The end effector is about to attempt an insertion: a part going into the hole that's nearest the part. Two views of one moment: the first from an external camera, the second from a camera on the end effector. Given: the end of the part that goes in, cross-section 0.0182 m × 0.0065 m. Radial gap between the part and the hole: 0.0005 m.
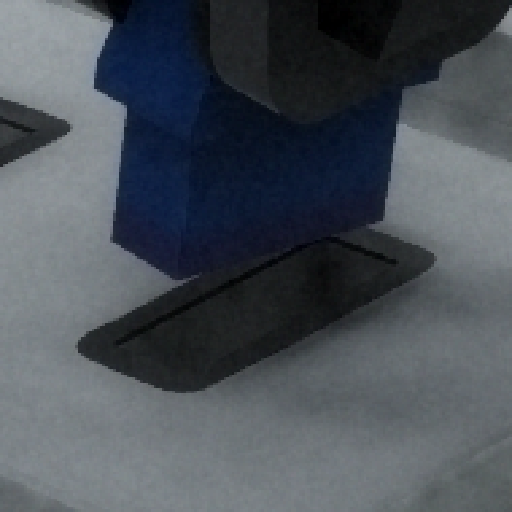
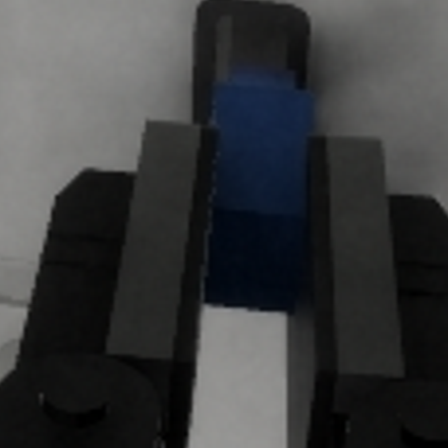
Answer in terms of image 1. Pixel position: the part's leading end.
(249, 230)
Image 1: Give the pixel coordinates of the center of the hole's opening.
(257, 301)
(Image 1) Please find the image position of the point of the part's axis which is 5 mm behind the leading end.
(258, 159)
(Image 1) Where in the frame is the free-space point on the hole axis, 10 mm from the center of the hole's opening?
(243, 162)
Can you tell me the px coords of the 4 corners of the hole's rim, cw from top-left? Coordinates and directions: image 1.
(108, 343), (322, 231), (403, 261), (189, 376)
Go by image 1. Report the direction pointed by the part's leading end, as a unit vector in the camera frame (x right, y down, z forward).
[-0.14, 0.90, 0.41]
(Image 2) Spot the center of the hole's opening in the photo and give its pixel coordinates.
(247, 101)
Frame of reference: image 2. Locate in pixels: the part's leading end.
(254, 149)
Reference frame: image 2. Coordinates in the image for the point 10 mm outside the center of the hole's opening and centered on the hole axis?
(231, 149)
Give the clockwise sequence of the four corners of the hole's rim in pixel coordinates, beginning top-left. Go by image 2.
(216, 14), (289, 23), (277, 184), (208, 174)
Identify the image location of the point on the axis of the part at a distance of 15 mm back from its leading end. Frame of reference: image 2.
(253, 208)
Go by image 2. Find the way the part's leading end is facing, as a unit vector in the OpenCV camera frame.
[0.00, -0.40, 0.92]
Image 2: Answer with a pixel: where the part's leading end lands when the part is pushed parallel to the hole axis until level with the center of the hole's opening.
(264, 118)
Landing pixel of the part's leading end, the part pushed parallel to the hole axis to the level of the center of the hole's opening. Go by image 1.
(258, 320)
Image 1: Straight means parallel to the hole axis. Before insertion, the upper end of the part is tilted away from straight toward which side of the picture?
Right
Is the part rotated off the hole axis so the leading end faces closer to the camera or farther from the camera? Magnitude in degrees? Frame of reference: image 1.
0°
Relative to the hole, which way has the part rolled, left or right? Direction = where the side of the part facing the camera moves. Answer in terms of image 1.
left
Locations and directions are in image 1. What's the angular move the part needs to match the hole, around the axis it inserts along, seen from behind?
2 degrees counterclockwise
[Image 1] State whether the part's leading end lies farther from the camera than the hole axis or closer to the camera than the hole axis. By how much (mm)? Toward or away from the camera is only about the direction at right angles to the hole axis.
2.6 mm closer
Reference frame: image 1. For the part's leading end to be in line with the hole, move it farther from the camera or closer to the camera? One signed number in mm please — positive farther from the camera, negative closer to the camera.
2.6
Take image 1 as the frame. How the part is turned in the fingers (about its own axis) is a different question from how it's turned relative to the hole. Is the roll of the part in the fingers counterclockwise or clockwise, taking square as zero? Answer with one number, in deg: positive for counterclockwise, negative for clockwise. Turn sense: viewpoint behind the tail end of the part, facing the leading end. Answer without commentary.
-1
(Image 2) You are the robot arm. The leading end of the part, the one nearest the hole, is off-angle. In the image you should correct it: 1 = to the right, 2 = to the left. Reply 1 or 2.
1
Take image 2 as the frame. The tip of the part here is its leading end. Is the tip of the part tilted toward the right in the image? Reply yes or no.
no
